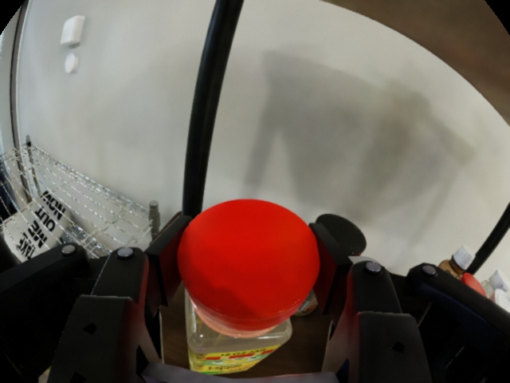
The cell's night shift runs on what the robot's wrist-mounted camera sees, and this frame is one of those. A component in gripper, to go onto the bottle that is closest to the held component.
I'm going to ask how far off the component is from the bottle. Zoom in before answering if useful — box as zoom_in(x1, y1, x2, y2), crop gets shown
zoom_in(120, 183, 320, 383)
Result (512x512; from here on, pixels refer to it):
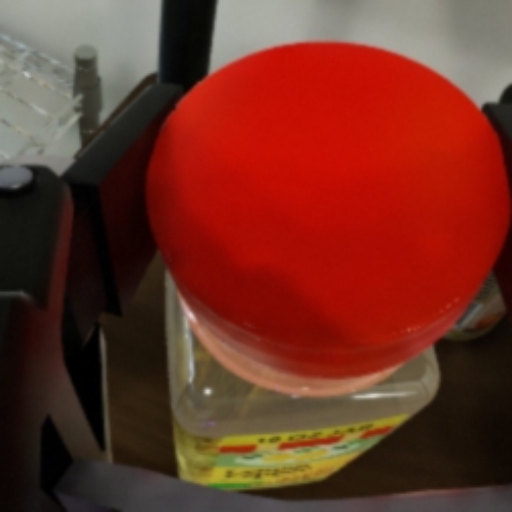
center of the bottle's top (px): [308, 272]
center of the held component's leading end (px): [327, 226]
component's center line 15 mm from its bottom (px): [329, 180]
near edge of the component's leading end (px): [274, 372]
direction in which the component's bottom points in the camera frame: [-0.05, 0.77, 0.64]
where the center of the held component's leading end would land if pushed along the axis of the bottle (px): [307, 275]
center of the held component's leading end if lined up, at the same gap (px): [327, 223]
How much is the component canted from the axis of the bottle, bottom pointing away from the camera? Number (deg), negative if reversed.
11
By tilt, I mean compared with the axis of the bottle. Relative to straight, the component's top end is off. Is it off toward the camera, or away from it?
toward
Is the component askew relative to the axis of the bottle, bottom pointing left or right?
right
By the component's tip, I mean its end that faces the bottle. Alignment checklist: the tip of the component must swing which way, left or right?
left
